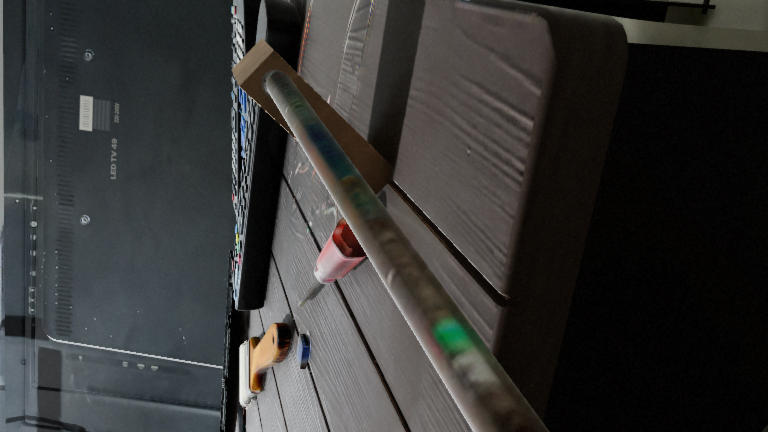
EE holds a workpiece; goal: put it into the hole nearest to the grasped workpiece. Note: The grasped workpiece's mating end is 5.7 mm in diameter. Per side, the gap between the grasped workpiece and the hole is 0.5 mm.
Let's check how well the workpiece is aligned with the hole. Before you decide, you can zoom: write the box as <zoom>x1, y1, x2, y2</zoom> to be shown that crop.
<zoom>200, 0, 320, 120</zoom>
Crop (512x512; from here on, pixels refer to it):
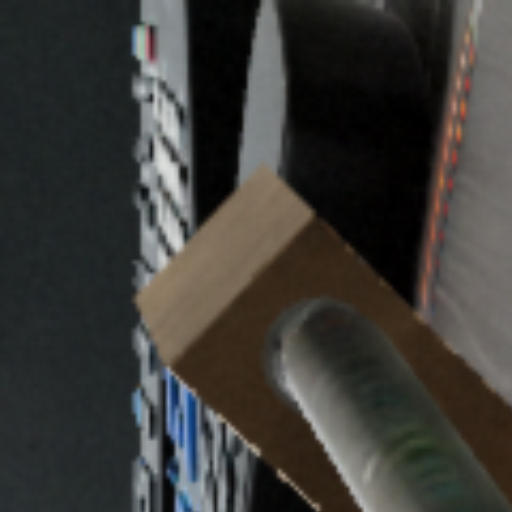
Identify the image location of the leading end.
[305, 314]
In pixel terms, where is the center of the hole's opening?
[322, 358]
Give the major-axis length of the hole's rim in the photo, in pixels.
104
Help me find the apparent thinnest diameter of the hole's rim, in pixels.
100
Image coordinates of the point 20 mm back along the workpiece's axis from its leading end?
[375, 419]
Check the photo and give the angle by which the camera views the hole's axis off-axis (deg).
11
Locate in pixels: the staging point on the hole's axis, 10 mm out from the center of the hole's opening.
[341, 383]
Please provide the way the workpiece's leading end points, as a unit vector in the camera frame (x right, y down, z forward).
[-0.30, -0.42, 0.86]
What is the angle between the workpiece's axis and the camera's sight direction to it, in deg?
17
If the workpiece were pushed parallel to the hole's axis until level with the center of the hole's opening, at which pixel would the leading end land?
[244, 234]
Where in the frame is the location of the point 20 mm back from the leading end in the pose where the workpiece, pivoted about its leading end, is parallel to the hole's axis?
[351, 374]
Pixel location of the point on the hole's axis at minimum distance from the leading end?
[396, 457]
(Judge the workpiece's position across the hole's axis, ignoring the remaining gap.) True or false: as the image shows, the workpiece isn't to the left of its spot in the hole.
False
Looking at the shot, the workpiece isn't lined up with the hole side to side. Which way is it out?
Left
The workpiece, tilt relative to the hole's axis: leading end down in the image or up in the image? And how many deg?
7° up
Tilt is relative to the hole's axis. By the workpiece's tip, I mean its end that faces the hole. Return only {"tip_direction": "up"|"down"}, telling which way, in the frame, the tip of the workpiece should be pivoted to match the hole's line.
{"tip_direction": "down"}
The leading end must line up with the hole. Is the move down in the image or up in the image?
Down
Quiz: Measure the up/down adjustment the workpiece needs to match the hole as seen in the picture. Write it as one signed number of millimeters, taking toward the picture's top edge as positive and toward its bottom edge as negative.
-8.1 mm
